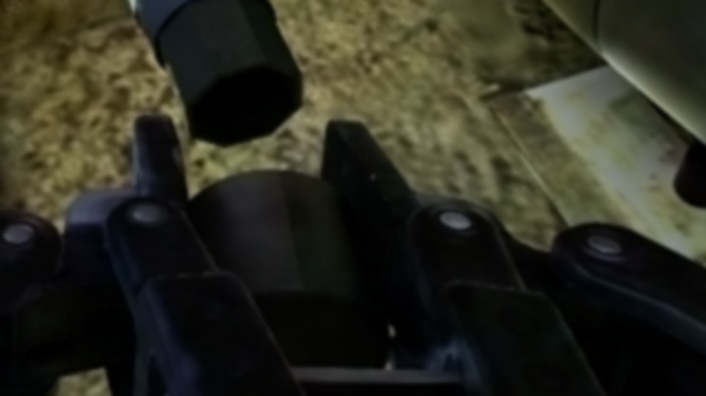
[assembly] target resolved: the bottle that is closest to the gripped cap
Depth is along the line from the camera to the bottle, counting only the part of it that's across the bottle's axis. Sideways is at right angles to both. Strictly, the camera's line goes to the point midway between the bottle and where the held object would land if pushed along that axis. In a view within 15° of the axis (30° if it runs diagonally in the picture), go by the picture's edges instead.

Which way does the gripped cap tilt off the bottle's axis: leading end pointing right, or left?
right

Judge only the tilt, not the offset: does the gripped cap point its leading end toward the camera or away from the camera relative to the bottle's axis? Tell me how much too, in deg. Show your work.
If it were straight, the gripped cap would be seen about 61° from end-on
It's seen about 48° from end-on
Its rear end leans 61 - 48 = 13° toward the camera, so its leading end points away from the camera
=> 13° away

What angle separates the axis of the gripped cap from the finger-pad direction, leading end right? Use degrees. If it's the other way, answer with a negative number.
1

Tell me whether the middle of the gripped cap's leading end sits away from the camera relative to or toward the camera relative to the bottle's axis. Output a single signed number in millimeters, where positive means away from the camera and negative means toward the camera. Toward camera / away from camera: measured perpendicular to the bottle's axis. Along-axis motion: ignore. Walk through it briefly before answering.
Leading end at (263, 235), bottle at (244, 106)
Gap along the axis ≈ 33.0 mm
Pushed straight on, it lands at (210, 97)
Its miss has a component of 21.0 px toward the camera
Scale that way ≈ 2.98 px/mm
Offset = 21.0 / 2.98 = 7.0 mm
=> -7.0
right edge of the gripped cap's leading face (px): (354, 212)
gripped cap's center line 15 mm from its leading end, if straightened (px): (293, 312)
